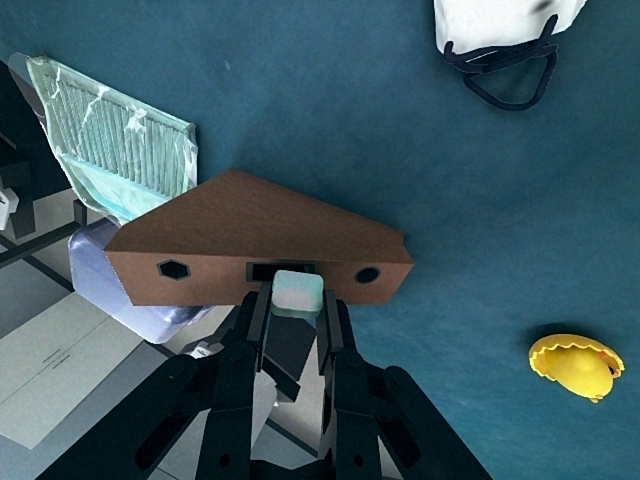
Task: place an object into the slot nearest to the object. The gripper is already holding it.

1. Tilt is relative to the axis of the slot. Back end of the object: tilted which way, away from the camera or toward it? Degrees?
Away from the camera, 5°
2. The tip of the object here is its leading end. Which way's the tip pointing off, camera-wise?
Toward the camera.
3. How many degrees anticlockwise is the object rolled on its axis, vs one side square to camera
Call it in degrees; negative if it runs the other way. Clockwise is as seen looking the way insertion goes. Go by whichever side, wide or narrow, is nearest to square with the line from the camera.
-6
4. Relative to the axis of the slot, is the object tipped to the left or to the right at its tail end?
left
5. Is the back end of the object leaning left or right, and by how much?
Left, 8°
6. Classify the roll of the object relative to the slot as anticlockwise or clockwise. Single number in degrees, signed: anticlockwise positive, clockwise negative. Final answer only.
-1
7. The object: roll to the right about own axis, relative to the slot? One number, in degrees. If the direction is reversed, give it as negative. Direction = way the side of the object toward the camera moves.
1
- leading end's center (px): (298, 277)
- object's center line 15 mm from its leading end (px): (296, 301)
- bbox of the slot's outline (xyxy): [252, 263, 309, 281]
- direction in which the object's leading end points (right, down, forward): [0.01, -0.73, 0.68]
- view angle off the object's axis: 56°
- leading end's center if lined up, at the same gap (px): (280, 278)
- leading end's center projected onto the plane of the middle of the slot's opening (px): (298, 272)
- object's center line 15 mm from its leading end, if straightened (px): (300, 299)
